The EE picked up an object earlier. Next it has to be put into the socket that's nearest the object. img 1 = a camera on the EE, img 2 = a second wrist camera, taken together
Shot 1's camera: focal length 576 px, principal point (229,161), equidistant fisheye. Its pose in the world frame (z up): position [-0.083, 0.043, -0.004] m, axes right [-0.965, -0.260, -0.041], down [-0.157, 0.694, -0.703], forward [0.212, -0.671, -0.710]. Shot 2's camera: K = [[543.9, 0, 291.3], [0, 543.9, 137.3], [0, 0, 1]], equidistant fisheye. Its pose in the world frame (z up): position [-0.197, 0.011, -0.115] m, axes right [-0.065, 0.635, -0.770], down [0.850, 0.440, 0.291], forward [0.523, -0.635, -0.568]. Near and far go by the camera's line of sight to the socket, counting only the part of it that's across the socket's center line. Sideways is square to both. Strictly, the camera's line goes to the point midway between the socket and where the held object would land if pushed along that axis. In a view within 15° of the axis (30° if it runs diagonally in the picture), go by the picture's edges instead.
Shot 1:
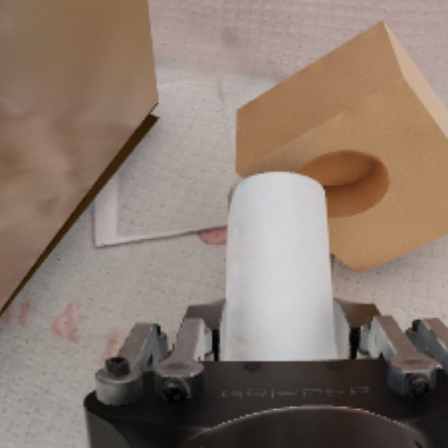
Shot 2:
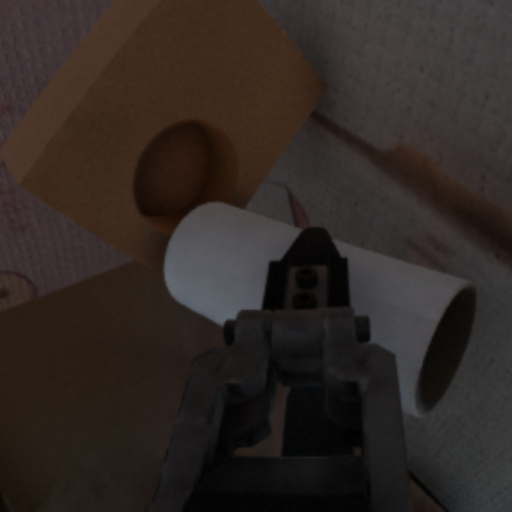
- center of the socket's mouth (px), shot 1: (341,186)
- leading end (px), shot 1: (276,197)
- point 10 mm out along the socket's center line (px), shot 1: (343,203)
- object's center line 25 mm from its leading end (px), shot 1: (278,250)
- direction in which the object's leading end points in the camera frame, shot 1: [0.01, -0.84, 0.54]
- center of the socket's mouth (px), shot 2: (188,178)
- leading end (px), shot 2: (206,255)
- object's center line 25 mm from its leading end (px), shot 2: (255,276)
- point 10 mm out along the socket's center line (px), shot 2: (201,186)
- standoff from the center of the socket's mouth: 7.6 mm
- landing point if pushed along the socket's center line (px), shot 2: (196,247)
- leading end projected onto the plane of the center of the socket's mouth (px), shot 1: (275,184)
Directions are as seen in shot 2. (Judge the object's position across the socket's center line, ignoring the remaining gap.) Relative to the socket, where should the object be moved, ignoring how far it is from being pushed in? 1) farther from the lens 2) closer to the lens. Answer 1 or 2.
2
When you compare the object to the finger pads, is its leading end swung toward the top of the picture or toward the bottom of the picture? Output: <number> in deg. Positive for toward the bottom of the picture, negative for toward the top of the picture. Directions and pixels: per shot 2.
0
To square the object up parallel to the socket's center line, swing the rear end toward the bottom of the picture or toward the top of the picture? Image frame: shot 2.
down
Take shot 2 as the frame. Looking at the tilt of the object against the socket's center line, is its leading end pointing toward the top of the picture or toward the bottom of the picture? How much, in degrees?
down, 9°
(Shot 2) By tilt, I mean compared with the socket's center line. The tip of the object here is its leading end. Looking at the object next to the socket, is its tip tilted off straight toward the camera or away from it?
Its tip is tilted off toward the camera.
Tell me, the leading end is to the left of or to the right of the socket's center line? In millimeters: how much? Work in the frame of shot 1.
left, 28.6 mm
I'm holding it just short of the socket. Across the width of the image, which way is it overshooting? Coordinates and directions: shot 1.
To the left.
